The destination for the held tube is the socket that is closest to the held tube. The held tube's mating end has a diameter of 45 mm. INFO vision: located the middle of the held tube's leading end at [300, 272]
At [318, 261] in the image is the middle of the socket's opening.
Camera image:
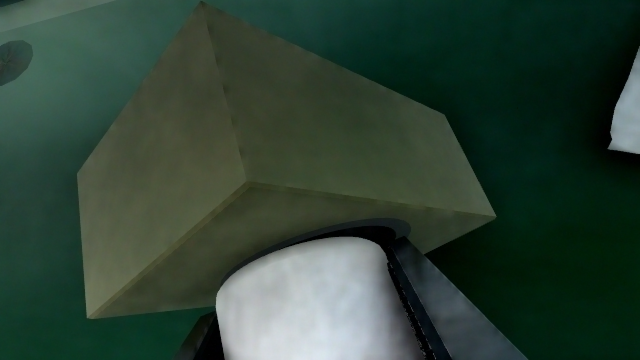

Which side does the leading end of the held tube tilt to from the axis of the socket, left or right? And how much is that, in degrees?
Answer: 0 degrees

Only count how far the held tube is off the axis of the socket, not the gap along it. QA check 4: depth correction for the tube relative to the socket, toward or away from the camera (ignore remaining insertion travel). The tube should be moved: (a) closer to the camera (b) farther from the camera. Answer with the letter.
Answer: b

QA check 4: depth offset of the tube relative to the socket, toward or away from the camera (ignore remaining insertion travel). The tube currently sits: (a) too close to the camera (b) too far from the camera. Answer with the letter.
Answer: a
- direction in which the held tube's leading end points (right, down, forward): [-0.28, -0.83, 0.49]
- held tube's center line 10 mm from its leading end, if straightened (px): [311, 310]

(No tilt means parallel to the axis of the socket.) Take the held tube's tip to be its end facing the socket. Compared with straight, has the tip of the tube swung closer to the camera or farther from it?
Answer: farther
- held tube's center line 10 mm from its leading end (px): [311, 309]
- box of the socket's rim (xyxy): [236, 225, 396, 291]
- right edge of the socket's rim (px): [396, 237]
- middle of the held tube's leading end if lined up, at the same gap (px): [322, 273]
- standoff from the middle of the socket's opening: 3.7 mm
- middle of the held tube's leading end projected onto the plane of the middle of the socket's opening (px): [296, 259]
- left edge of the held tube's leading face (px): [219, 297]
